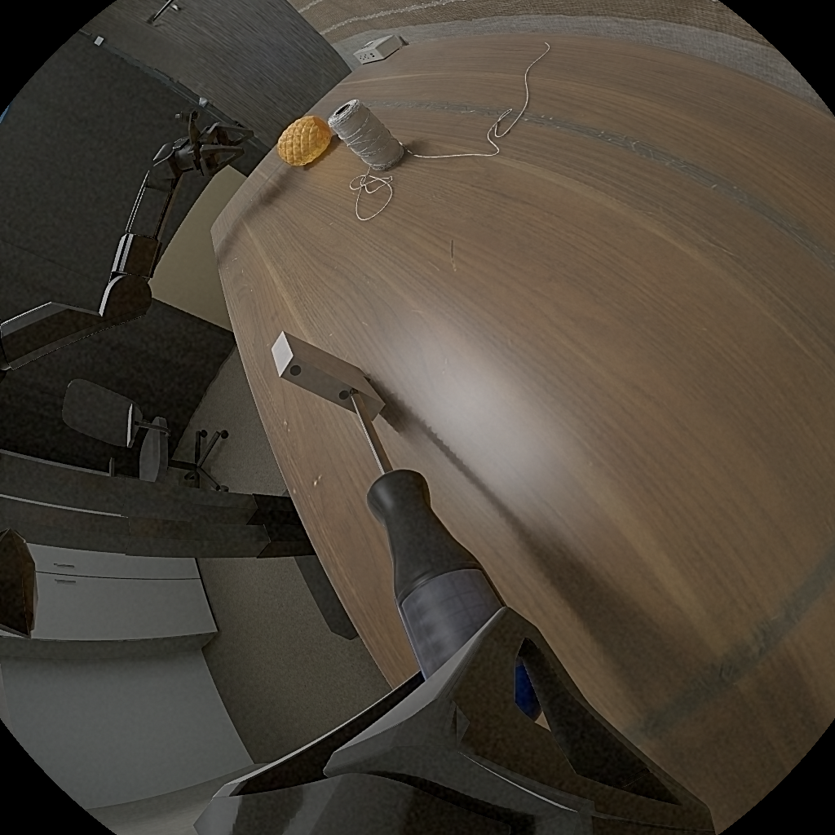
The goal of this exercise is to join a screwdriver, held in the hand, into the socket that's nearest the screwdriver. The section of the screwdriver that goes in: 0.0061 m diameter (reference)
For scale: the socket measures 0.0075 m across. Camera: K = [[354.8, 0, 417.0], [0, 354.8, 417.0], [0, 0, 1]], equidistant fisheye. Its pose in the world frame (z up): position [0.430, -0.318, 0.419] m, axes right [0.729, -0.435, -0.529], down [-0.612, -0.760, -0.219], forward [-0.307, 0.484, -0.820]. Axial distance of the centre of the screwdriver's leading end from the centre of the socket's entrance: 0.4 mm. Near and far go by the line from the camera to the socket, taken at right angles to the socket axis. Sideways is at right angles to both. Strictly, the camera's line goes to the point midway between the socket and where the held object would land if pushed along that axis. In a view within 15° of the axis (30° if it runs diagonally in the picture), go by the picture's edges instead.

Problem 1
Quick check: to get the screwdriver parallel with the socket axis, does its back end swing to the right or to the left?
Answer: right

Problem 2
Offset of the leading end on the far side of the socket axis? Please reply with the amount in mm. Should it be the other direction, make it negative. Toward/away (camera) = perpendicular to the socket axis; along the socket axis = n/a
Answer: -0.9

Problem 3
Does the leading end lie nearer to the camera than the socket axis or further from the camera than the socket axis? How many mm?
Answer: 0.9 mm nearer

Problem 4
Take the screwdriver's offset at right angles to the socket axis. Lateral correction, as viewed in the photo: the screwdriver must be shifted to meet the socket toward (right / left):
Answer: Left

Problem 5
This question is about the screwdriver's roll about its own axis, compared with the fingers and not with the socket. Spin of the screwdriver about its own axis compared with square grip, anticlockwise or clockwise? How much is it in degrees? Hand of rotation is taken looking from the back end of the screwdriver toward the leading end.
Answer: Hard to tell from this view: probably between 8.0° clockwise and 25.0° anticlockwise. A closer look or another angle would help.

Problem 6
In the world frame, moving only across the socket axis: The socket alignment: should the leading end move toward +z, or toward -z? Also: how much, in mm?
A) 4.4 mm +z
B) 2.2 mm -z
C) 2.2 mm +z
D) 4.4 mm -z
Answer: C

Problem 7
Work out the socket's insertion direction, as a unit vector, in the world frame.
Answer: [-0.24, 0.94, -0.24]

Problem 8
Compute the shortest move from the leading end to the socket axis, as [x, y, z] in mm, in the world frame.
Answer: [-6.8, -1.2, 2.2]

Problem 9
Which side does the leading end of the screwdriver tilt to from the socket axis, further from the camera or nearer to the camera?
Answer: further

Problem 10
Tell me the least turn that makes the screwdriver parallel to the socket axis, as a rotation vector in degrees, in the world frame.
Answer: [8, 3, 3]
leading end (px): (352,388)
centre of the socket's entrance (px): (343,394)
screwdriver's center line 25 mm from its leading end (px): (359,405)
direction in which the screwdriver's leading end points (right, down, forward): [-0.33, -0.50, 0.80]
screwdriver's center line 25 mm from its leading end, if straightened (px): (364,406)
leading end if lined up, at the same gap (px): (344,395)
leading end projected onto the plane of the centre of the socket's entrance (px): (352,388)
